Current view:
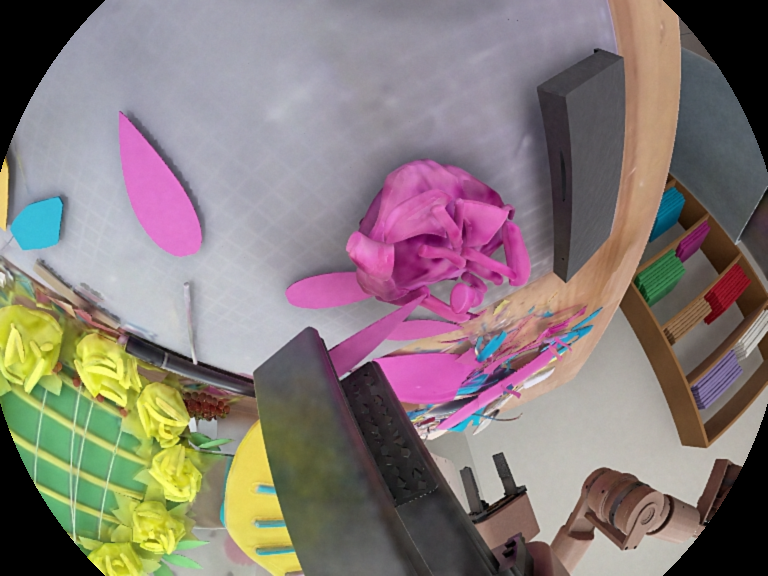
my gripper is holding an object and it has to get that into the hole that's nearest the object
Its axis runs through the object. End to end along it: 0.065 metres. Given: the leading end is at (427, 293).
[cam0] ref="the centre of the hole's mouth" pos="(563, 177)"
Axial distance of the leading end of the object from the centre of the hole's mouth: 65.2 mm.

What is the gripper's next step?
Shift the object 5.1 mm farther from the camera. Then guide it straight in.
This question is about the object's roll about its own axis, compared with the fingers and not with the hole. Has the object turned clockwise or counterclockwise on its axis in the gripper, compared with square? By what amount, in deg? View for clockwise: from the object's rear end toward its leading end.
clockwise, 13.7°
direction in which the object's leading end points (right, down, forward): [0.77, -0.63, -0.14]
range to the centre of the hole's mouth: 10.8 cm
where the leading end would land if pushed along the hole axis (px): (569, 170)
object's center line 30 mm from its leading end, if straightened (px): (351, 354)
